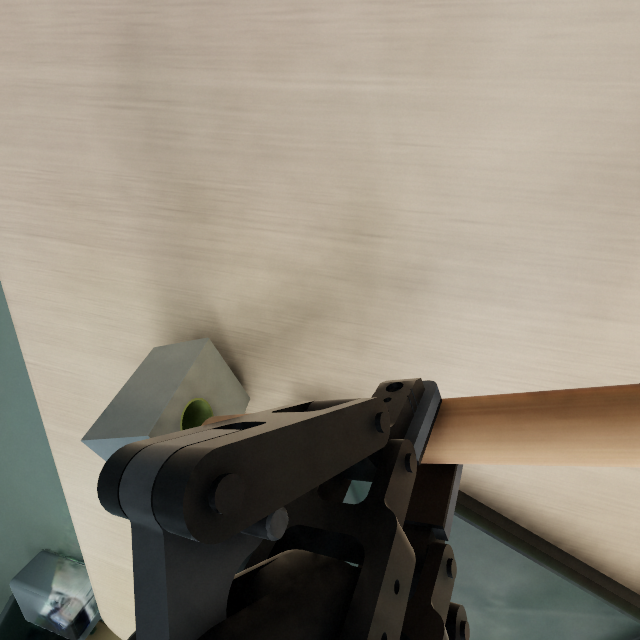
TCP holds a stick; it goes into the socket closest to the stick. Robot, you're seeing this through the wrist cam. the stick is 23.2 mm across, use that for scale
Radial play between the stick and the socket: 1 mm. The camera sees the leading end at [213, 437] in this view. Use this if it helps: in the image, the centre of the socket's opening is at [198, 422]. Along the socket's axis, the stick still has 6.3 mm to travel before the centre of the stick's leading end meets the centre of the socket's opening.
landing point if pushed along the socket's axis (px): [204, 437]
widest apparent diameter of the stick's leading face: 43 px
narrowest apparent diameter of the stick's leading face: 32 px
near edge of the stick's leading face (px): [196, 438]
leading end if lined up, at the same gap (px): [207, 421]
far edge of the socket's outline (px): [212, 422]
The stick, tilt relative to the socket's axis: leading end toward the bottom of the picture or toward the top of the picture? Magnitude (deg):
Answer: 1.0 degrees up
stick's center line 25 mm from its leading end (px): [244, 436]
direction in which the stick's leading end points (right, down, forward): [-0.83, 0.20, 0.52]
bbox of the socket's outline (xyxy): [182, 400, 212, 446]
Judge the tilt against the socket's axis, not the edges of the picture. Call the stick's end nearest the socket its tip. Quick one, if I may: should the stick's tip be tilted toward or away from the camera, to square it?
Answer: Toward
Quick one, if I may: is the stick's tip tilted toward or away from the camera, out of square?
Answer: Away
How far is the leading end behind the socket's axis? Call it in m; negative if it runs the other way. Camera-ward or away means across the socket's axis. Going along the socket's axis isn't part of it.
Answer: 0.0056
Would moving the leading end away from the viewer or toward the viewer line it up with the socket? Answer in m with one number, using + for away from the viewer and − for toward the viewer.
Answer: -0.0056
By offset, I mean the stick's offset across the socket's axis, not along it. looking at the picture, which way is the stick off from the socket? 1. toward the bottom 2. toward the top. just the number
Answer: 1
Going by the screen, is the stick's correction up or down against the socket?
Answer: The correction is up on the screen.
